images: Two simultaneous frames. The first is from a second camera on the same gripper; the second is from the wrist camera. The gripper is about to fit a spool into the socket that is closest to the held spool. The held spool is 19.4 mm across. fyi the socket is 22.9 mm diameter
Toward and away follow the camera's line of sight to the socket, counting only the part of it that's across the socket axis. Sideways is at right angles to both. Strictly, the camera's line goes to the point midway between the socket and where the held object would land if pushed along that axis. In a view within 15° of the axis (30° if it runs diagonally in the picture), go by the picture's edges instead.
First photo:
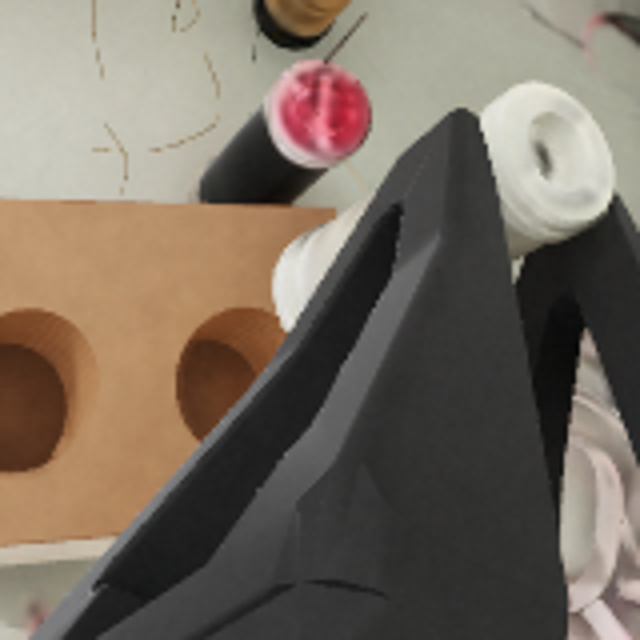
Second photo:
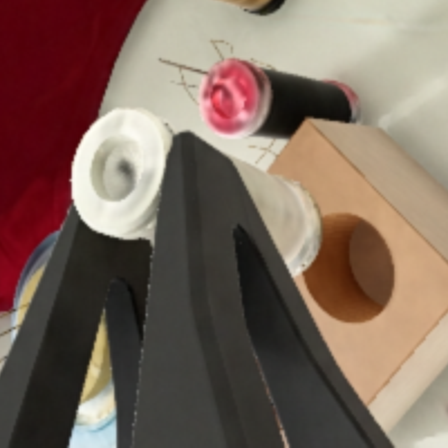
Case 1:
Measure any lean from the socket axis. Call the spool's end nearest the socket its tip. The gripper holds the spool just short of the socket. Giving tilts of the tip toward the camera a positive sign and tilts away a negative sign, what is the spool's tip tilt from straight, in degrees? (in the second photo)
-5.6°
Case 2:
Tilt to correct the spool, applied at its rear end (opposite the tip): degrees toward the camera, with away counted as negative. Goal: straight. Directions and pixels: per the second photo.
-5.6°
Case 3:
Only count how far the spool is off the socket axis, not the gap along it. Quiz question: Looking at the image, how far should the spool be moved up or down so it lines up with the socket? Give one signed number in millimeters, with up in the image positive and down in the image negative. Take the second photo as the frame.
-9.0 mm
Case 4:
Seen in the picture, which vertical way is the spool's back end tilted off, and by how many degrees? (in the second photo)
Up, 10.4°
